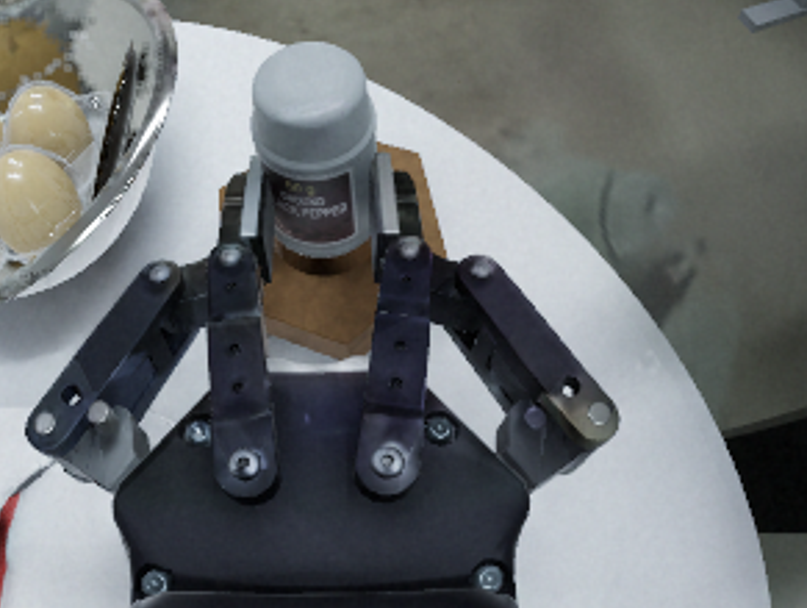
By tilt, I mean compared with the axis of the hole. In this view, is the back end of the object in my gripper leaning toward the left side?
No
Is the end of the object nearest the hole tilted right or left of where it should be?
left
